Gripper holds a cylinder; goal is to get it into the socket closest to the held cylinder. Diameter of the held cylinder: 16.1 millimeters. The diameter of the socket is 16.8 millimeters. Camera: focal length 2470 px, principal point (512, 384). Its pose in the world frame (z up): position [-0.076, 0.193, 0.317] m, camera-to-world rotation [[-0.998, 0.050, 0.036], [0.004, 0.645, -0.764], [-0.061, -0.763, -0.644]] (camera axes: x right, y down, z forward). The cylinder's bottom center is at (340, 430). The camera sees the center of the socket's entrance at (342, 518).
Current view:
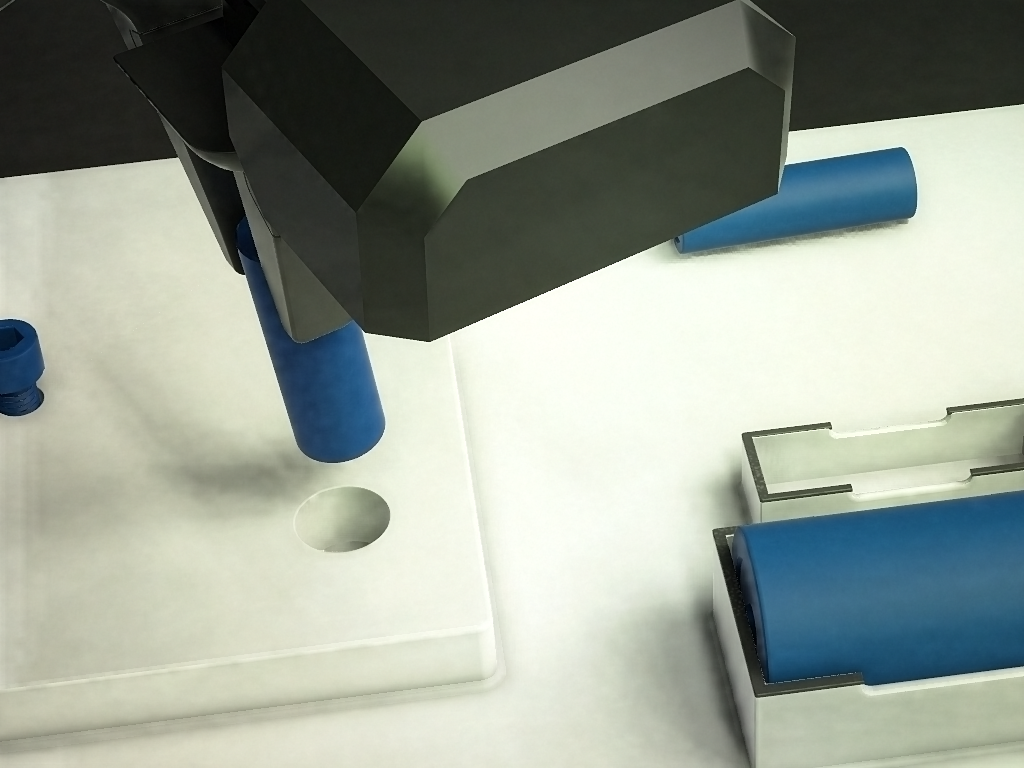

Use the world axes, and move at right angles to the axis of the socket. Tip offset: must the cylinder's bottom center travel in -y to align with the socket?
no
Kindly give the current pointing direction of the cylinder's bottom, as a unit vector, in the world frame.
[-0.08, -0.11, -0.99]
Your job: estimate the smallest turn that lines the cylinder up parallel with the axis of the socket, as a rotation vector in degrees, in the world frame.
[6, -4, 0]
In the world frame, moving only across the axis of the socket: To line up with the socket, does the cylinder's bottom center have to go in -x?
no
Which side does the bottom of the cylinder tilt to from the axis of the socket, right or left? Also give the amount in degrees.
right, 5°
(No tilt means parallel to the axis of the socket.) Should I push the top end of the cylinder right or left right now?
Right
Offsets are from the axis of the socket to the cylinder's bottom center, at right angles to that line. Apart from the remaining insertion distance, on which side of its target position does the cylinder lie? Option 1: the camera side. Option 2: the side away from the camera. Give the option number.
2
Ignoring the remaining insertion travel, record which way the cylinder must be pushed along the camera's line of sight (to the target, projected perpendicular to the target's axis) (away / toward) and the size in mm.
Toward, 8 mm
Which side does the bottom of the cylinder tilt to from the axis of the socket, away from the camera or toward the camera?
away
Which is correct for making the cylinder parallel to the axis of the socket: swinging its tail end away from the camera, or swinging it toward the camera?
away
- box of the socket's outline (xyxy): [295, 486, 389, 551]
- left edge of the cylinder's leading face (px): (295, 439)
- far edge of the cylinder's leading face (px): (335, 397)
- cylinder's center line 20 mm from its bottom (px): (318, 351)
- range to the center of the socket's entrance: 43.7 cm
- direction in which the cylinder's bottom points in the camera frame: [0.14, 0.68, 0.72]
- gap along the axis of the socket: 14 mm
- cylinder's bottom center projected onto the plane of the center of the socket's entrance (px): (348, 487)
